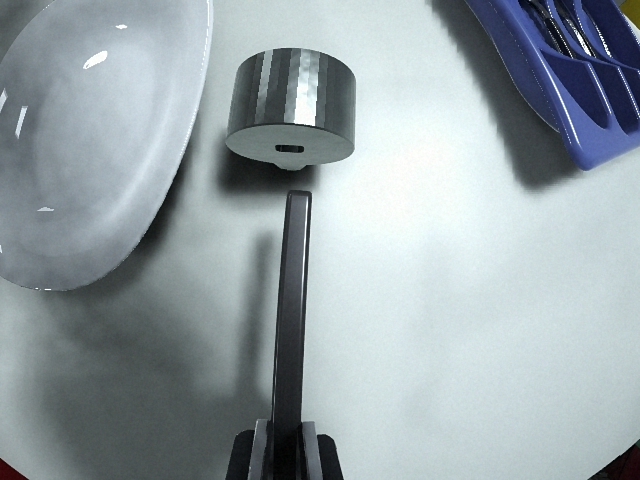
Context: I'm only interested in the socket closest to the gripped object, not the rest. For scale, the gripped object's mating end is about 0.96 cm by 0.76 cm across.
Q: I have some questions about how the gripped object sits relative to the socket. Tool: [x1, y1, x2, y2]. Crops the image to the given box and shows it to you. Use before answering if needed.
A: [220, 110, 400, 290]
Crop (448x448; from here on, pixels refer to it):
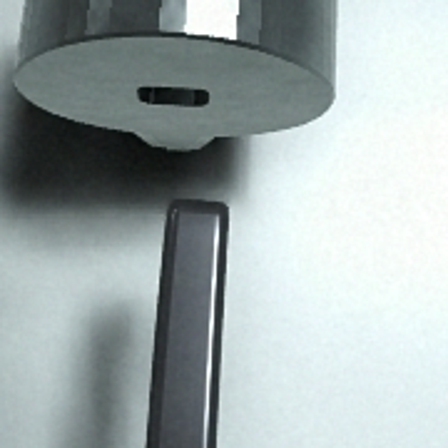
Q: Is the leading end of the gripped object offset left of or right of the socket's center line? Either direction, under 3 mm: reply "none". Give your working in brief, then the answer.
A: Leading end at [199, 200], socket at [173, 96]
Gap along the axis ≈ 18.1 mm
Pushed straight in, it lands at [206, 82]
Its miss has a component of 32.1 px right
Scale that way ≈ 6.49 px/mm
Offset = 32.1 / 6.49 = 4.9 mm
Answer: right
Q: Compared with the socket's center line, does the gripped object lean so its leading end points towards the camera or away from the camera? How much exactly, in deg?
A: 6° away
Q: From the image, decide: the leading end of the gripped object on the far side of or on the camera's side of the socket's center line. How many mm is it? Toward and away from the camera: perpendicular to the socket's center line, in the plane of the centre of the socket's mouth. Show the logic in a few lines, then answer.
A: Leading end at [199, 200], socket at [173, 96]
Gap along the axis ≈ 18.1 mm
Pushed straight in, it lands at [206, 82]
Its miss has a component of 16.3 px towards the camera
Scale that way ≈ 2.01 px/mm
Offset = 16.3 / 2.01 = 8.1 mm
Answer: 8.1 mm to the camera's side
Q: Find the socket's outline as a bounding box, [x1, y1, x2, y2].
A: [137, 86, 209, 106]
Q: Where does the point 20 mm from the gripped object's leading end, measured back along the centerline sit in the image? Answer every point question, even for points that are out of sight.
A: [188, 338]
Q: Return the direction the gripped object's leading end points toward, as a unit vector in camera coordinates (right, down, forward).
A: [0.06, -0.99, 0.11]
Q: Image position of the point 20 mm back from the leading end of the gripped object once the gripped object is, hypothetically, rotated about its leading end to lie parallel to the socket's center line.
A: [191, 339]
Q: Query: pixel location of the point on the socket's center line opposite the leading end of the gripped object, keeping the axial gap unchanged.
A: [165, 207]
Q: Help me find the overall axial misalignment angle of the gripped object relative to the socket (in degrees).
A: 6
